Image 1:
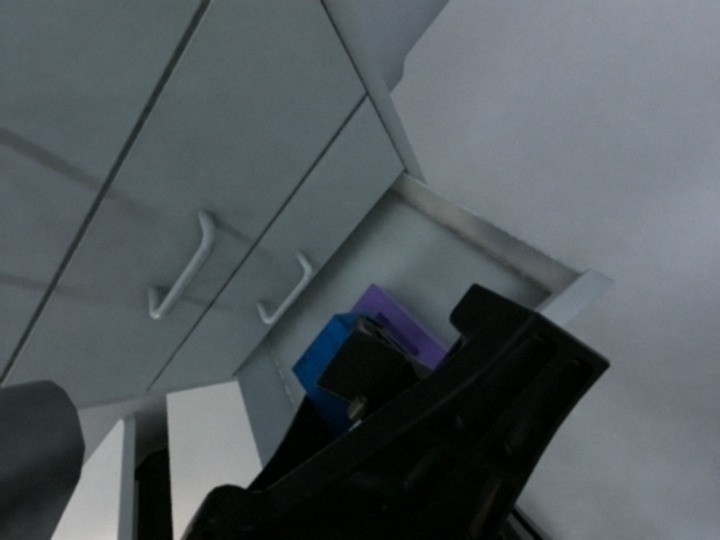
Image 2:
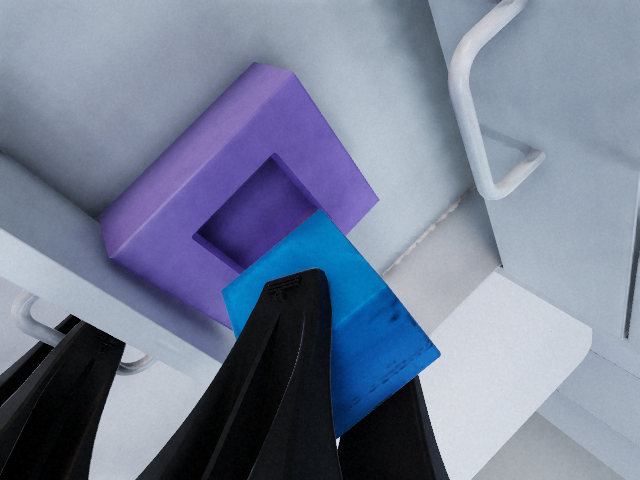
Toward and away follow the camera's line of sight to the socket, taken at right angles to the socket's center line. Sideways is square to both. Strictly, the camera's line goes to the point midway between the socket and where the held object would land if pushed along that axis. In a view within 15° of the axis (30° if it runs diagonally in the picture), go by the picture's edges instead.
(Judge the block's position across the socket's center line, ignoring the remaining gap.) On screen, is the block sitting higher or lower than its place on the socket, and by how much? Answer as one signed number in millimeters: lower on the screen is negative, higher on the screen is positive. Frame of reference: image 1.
-2.0 mm

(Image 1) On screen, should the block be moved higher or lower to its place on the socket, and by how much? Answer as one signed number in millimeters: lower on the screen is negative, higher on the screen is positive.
+2.0 mm

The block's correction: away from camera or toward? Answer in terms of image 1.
Away from the camera.

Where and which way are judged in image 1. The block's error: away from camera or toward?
Toward the camera.

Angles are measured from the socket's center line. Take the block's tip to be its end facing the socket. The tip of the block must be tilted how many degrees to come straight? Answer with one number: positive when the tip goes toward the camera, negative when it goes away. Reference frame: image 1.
+3°

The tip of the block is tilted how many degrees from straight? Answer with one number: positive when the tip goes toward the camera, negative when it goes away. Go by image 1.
-3°

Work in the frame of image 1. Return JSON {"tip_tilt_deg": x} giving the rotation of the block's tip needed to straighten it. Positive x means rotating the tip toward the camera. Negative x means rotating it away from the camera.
{"tip_tilt_deg": 3}

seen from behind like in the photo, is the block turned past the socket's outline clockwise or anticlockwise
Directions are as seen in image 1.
clockwise

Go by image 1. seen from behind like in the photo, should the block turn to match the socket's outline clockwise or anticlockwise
anticlockwise

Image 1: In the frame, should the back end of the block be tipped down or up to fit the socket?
up

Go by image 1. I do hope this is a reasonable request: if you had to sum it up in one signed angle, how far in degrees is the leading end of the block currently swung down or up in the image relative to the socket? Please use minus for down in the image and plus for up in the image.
+9°
